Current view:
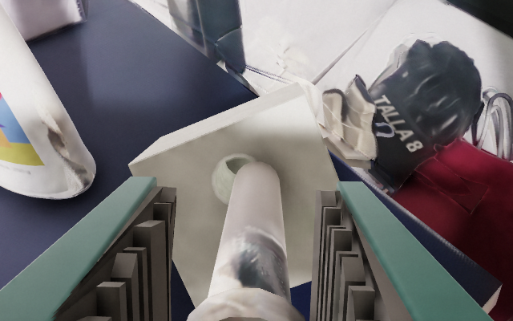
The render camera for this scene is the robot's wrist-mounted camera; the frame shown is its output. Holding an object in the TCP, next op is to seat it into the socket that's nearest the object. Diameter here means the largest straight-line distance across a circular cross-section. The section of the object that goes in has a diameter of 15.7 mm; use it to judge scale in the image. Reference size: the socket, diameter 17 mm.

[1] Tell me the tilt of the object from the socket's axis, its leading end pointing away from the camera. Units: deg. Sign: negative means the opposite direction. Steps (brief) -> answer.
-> If it were straight, the object would be seen about 16° from end-on
It's seen about 16° from end-on
Its rear end leans 16 - 16 = 0°
Final answer: 0
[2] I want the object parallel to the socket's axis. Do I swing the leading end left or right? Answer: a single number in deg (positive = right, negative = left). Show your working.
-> Leading end at (256, 183)
50 mm back along its center line: (253, 237)
If it were straight, that would be at (251, 235)
The difference has a component of 2.0 px right
At about 3.93 px/mm, that's 2.0 / 3.93 = 0.5 mm
Its rear end leans asin(0.5 / 50) = 1° that way, so its leading end points left
Final answer: 1
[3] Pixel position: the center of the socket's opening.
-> (239, 180)
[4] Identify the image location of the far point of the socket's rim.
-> (235, 203)
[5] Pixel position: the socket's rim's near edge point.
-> (242, 157)
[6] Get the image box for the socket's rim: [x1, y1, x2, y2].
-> [215, 157, 263, 203]
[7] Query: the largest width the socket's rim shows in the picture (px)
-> 49
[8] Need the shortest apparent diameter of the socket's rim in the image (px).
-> 46
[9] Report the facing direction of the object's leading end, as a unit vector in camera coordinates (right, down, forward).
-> [0.02, -0.23, 0.97]
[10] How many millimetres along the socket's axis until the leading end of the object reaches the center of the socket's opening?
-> 1.4 mm
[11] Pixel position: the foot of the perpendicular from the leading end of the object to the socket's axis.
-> (238, 181)
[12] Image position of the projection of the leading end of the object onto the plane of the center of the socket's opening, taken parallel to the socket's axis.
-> (256, 182)
